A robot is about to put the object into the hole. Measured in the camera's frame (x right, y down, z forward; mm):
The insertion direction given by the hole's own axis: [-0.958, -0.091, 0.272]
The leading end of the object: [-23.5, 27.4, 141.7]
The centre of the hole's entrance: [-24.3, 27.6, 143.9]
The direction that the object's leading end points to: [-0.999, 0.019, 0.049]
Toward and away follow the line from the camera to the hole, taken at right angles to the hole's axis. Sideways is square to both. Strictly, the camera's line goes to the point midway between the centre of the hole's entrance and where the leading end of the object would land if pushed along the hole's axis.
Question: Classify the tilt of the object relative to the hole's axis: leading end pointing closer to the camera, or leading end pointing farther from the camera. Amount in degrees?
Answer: 11° closer

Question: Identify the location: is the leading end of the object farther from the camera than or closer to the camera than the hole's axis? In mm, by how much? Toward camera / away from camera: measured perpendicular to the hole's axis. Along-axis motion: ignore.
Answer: 2 mm closer

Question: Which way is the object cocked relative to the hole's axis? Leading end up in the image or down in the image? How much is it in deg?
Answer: 9° down
